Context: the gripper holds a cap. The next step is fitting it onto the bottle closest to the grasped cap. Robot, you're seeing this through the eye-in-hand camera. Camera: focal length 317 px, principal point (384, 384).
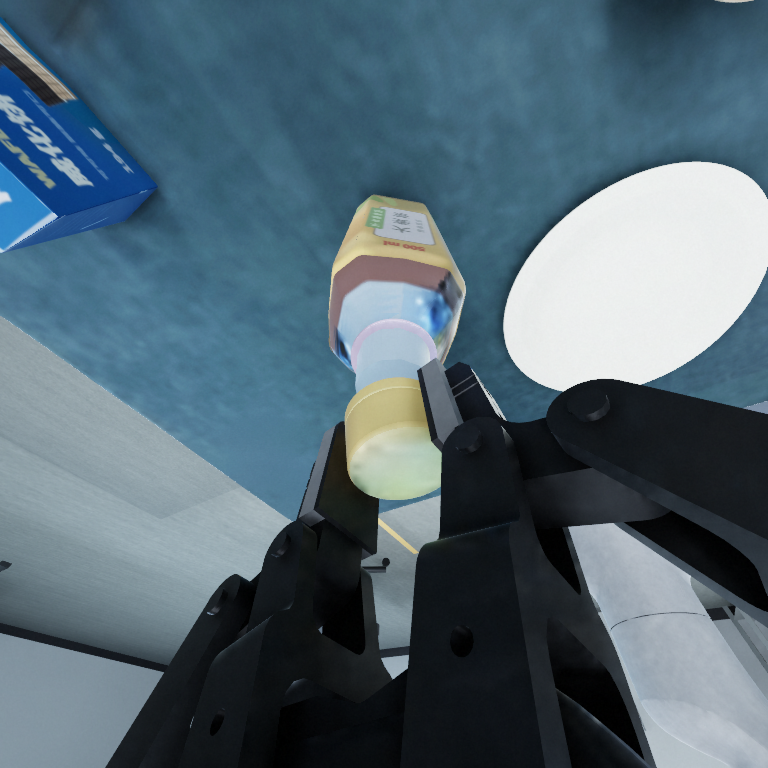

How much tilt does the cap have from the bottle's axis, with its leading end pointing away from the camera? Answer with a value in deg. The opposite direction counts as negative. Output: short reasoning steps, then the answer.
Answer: If it were straight, the cap would be seen about 44° from end-on
It's seen about 43° from end-on
Its rear end leans 44 - 43 = 1° toward the camera, so its leading end points away from the camera
Answer: 1
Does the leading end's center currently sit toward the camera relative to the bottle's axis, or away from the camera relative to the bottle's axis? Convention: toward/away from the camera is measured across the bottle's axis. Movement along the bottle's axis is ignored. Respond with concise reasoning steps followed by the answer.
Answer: Leading end at (394, 416), bottle at (393, 391)
Gap along the axis ≈ 9.9 mm
Pushed straight on, it lands at (394, 397)
Its miss has a component of 5.9 px away from the camera
Scale that way ≈ 2.2 px/mm
Offset = 5.9 / 2.2 = 2.7 mm
Answer: Away
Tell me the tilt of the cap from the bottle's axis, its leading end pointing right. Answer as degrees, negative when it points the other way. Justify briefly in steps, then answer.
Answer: Leading end at (394, 416)
20 mm back along its center line: (403, 465)
If it were straight, that would be at (393, 467)
The difference has a component of 9.8 px right
At about 3.62 px/mm, that's 9.8 / 3.62 = 2.7 mm
Its rear end leans asin(2.7 / 20) = 8° that way, so its leading end points left
Answer: -8
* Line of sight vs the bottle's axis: 40°
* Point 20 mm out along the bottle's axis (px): (393, 434)
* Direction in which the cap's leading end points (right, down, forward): [-0.10, -0.59, 0.80]
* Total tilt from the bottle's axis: 8°
